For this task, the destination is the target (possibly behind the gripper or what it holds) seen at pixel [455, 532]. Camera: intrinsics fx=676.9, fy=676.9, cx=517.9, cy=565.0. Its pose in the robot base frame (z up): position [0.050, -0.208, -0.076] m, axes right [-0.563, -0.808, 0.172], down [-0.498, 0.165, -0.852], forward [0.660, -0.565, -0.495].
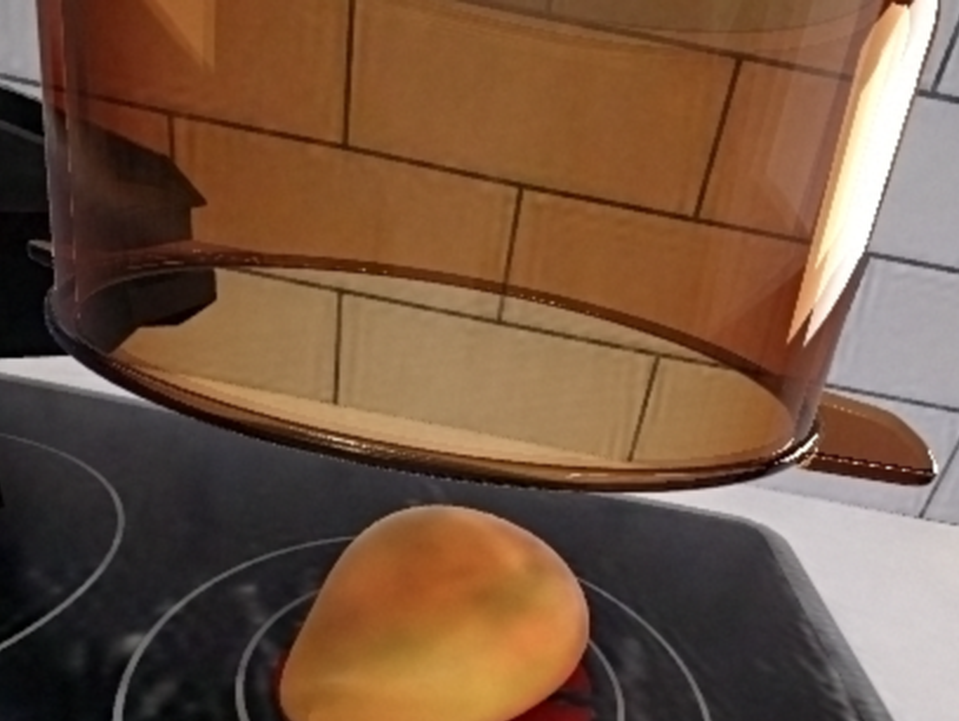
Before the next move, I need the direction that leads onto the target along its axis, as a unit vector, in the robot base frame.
[0.00, 0.00, -1.00]
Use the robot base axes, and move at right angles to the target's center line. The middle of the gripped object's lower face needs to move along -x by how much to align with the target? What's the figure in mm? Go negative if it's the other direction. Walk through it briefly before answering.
Move right ≈ 2.4 mm, along [-0.55, -0.84, 0.00]
Move to the far side ≈ 0.5 mm, along [0.84, -0.55, 0.00]
x: 2.4 × -0.55 + 0.5 × 0.84 = -0.9 mm
Answer: 0.9
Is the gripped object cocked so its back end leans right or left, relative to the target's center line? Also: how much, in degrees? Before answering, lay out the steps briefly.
Bottom at (463, 342)
30 mm back along its center line: (502, 40)
If it were straight, that would be at (502, 40)
The difference has a component of 0.1 px right
At about 10.03 px/mm, that's 0.1 / 10.03 = 0.0 mm
Its back end leans asin(0.0 / 30) = 0° that way
Answer: 0°
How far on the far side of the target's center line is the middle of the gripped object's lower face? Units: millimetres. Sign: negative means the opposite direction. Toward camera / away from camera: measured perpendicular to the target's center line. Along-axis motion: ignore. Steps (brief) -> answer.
Bottom at (463, 342), target at (455, 532)
Gap along the axis ≈ 26.5 mm
Pushed straight on, it lands at (438, 531)
Its miss has a component of 1.5 px to the near side
Scale that way ≈ 3.28 px/mm
Offset = 1.5 / 3.28 = 0.5 mm
Answer: -0.5
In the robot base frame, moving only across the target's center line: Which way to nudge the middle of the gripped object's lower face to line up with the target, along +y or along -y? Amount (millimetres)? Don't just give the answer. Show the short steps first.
Move right ≈ 2.4 mm, along [-0.55, -0.84, 0.00]
Move to the far side ≈ 0.5 mm, along [0.84, -0.55, 0.00]
y: 2.4 × -0.84 + 0.5 × -0.55 = -2.3 mm
Answer: 2.3 mm -y
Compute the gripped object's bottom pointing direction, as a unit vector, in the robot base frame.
[0.00, 0.00, -1.00]
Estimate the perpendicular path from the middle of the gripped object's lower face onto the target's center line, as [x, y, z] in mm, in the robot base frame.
[-1.0, -2.3, 0.0]
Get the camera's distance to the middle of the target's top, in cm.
9.7 cm
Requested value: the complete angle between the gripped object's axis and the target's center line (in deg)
0
